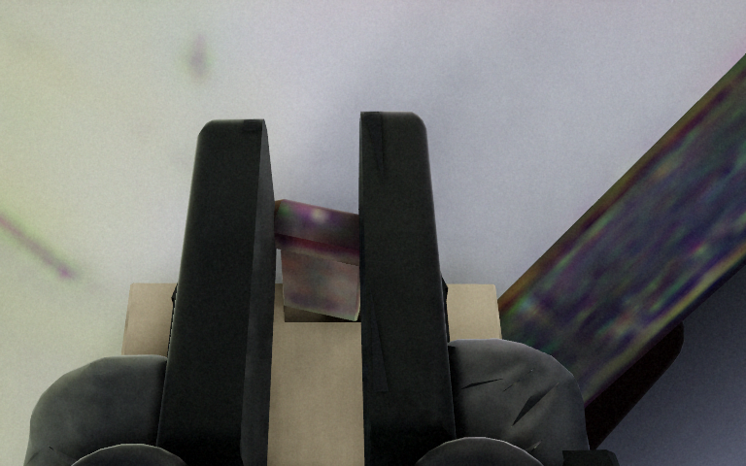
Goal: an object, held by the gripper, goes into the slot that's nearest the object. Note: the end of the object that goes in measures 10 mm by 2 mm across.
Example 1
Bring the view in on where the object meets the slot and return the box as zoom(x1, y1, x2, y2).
zoom(240, 180, 410, 350)
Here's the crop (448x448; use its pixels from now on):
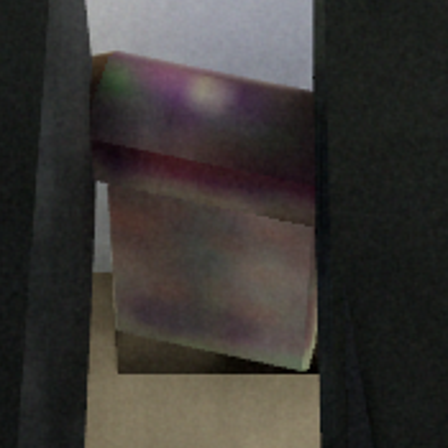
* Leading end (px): [214, 337]
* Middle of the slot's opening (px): [227, 343]
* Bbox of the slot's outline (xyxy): [113, 313, 341, 374]
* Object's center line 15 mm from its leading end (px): [215, 169]
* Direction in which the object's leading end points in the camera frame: [-0.05, 0.58, 0.81]
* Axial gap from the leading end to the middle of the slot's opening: 1 mm
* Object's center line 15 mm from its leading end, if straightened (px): [219, 180]
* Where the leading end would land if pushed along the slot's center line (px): [214, 346]

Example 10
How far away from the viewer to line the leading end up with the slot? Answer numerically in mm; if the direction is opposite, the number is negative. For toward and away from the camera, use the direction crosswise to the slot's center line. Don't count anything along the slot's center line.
0

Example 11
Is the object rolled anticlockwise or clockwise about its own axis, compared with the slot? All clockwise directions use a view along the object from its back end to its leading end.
Clockwise

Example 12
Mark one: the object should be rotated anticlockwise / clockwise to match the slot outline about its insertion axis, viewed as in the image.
anticlockwise

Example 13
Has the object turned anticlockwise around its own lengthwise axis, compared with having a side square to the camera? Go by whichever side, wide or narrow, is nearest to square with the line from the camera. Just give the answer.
No

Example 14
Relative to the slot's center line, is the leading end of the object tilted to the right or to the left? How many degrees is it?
Right, 1°

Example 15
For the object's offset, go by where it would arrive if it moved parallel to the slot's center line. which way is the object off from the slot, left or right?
left

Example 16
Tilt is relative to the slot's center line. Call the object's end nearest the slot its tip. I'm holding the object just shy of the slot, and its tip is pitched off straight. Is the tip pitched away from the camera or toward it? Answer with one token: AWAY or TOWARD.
TOWARD

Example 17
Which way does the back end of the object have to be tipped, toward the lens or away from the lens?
Toward the lens
